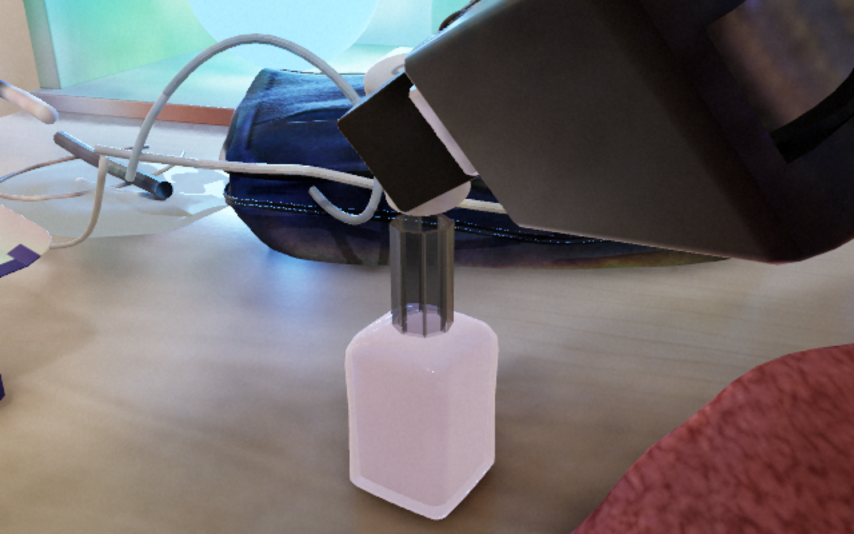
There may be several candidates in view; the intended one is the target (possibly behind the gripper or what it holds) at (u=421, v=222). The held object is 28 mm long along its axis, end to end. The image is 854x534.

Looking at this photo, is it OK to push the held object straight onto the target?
Not yet. Swing the held object's tail end 8° right and 15° away from the camera, pivoting on its bottom. Shift the held object 1.3 mm left and 2.2 mm towards the camera. Then guide it straight on.
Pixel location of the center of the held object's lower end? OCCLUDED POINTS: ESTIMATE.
(428, 191)
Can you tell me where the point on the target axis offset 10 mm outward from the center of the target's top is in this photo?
(421, 176)
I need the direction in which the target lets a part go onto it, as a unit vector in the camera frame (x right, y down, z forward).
[0.00, 0.91, 0.41]
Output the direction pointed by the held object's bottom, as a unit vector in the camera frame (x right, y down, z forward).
[0.14, 0.77, 0.63]
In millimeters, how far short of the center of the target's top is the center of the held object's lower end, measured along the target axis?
6.1 mm
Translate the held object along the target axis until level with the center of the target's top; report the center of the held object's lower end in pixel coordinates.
(428, 218)
